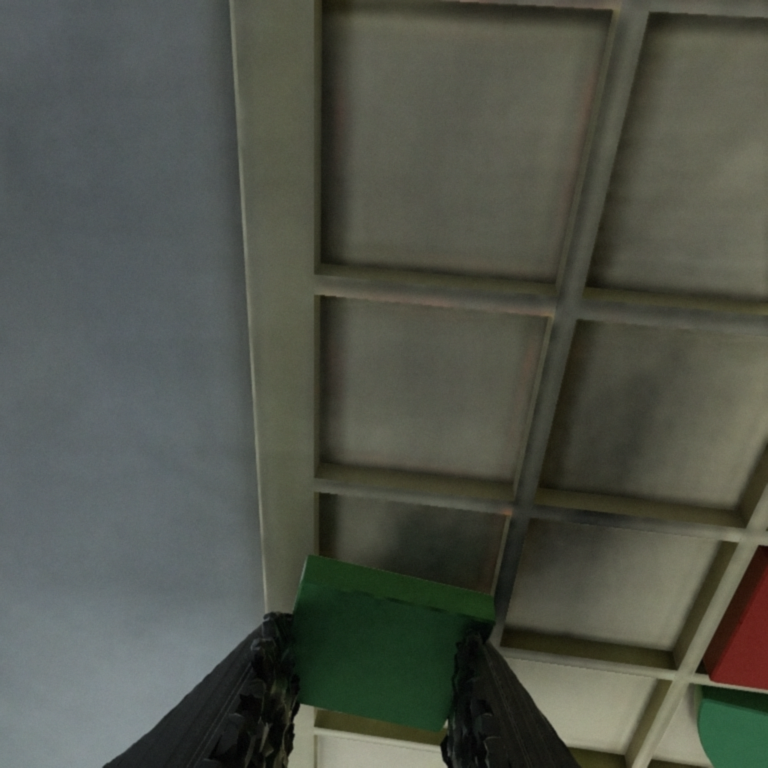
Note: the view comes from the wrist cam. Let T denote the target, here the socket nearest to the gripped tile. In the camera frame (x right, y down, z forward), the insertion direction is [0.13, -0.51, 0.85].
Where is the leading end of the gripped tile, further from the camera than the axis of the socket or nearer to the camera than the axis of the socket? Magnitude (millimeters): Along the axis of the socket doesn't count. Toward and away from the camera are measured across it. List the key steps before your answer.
Leading end at (379, 634), socket at (404, 572)
Gap along the axis ≈ 7.0 mm
Pushed straight in, it lands at (385, 595)
Its miss has a component of 25.7 px further from the camera
Scale that way ≈ 4.59 px/mm
Offset = 25.7 / 4.59 = 5.6 mm
Final answer: further, 5.6 mm

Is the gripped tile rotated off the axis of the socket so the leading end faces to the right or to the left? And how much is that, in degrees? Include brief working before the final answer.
Leading end at (379, 634)
10 mm back along its center line: (373, 698)
If it were straight, that would be at (369, 698)
The difference has a component of 4.6 px to the right
At about 7.67 px/mm, that's 4.6 / 7.67 = 0.6 mm
Its tail end leans asin(0.6 / 10) = 3° that way, so its leading end points to the left
Final answer: left, 3°

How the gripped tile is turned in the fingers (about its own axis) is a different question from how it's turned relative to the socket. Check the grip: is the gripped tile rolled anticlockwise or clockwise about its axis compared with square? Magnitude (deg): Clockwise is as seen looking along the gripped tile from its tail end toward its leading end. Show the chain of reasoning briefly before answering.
Across its leading end, its midline runs from (291, 614) to (465, 653)
Square in the fingers, that would run from (290, 626) to (469, 642)
So it's rolled about 11° clockwise
Final answer: clockwise, 11°

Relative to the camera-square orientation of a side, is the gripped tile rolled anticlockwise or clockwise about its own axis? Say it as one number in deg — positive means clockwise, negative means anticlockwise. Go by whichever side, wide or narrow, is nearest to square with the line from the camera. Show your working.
Across its leading end, its midline runs from (291, 614) to (465, 653)
Square to the camera, that would run from (290, 625) to (469, 642)
So it's rolled about 10° clockwise
Final answer: 10

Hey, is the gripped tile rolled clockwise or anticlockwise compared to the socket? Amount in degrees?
clockwise, 11°
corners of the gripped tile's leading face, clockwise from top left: (307, 551), (495, 594), (440, 704), (277, 669)
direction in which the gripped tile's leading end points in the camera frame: [0.07, -0.51, 0.86]
